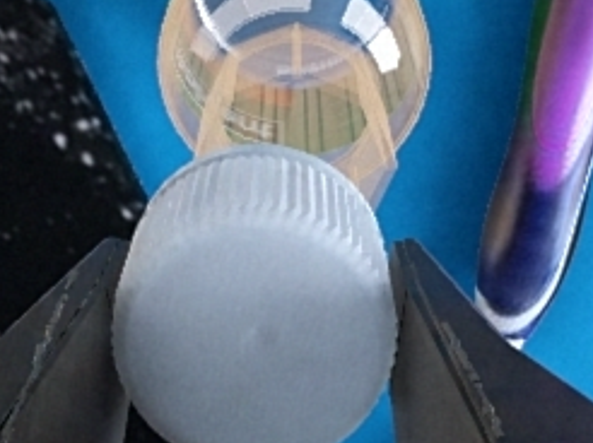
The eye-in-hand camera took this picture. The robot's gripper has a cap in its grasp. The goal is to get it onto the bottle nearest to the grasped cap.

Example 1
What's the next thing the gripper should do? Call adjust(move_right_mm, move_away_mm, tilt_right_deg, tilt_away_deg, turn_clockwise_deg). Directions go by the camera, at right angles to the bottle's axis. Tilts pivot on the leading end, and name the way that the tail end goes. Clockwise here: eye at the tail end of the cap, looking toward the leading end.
adjust(4.4, -9.3, 0, 6, 0)
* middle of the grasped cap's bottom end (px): (258, 263)
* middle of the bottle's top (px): (295, 165)
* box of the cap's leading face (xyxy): [133, 143, 384, 379]
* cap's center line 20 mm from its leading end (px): (253, 332)
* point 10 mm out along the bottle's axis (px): (295, 198)
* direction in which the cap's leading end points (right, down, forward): [0.03, -0.23, 0.97]
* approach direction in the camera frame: [0.02, -0.34, 0.94]
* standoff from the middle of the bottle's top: 9.8 mm
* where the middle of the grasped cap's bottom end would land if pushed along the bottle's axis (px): (260, 228)
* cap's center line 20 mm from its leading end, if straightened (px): (254, 351)
